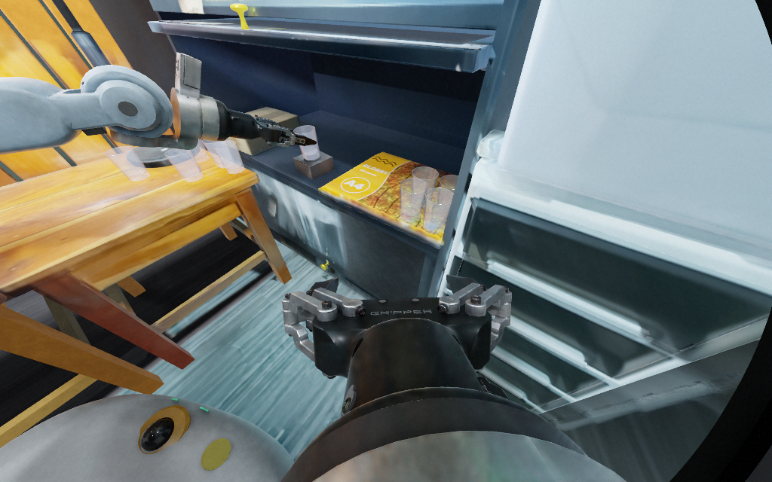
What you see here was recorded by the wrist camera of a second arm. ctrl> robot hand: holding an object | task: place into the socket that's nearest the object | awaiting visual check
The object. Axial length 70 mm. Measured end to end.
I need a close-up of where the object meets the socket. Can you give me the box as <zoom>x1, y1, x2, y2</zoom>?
<zoom>260, 90, 360, 190</zoom>
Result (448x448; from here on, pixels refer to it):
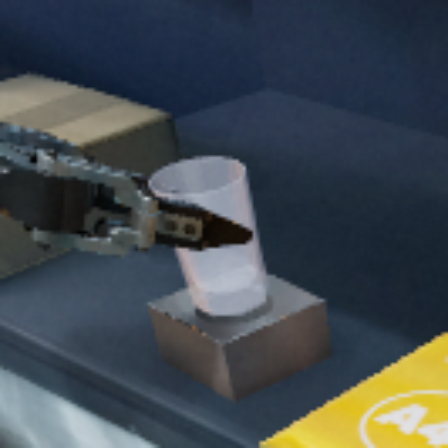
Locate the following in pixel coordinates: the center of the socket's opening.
[234, 305]
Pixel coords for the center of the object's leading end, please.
[233, 300]
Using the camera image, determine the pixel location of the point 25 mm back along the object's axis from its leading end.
[221, 258]
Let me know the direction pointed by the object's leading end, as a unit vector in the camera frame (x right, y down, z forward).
[0.05, 0.68, 0.73]
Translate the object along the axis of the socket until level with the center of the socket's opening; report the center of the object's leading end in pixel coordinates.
[234, 306]
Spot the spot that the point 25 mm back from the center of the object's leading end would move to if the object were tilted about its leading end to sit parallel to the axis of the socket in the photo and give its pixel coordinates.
[224, 257]
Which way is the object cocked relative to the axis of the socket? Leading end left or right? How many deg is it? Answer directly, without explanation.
4° right
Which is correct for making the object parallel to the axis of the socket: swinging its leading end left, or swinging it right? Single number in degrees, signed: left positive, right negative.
4
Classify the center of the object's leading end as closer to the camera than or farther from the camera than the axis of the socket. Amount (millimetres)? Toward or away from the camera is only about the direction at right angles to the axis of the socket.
Hard to tell from this view: probably between 15.0 mm closer and 4.0 mm farther. A closer look or another angle would help.
